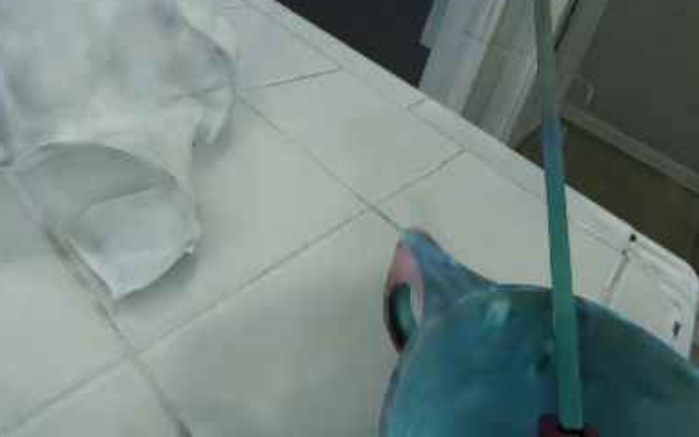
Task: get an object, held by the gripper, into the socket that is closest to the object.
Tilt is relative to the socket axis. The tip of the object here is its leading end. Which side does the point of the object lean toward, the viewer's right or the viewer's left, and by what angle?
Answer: The viewer's right, 12°
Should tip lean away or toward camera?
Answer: away
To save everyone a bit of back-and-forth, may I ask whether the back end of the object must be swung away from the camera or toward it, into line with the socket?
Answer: Toward
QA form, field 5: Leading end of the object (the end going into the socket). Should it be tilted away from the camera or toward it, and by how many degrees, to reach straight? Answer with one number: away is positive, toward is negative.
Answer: 8°
